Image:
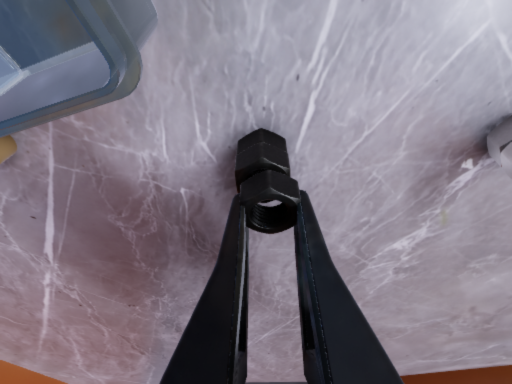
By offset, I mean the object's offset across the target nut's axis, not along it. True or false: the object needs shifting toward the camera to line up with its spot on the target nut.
True
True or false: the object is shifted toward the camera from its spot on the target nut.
False
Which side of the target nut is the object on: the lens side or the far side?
the far side
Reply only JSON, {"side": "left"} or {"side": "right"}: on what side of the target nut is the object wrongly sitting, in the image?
{"side": "right"}
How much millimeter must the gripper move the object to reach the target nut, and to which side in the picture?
2.6 mm to the left
